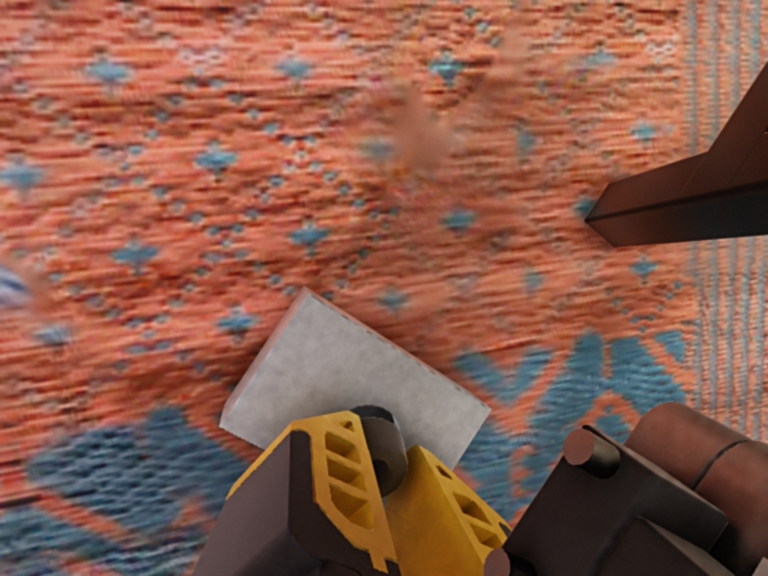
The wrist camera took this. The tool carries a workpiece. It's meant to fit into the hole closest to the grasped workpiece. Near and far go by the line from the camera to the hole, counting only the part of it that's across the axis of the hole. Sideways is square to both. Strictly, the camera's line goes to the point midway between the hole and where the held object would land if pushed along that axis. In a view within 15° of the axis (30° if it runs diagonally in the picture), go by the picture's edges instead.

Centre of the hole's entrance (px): [365, 440]
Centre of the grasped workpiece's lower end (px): [366, 445]
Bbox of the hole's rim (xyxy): [328, 405, 400, 475]
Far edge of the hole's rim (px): [379, 470]
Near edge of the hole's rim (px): [350, 408]
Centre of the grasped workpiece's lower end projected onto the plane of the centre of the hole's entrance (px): [364, 440]
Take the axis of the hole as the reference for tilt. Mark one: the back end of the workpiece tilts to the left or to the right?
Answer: left
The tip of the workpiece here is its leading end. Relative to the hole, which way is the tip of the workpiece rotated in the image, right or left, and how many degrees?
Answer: Right, 7 degrees
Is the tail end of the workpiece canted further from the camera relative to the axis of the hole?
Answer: Yes
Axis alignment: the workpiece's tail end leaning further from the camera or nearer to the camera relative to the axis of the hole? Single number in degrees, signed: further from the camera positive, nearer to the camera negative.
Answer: 13
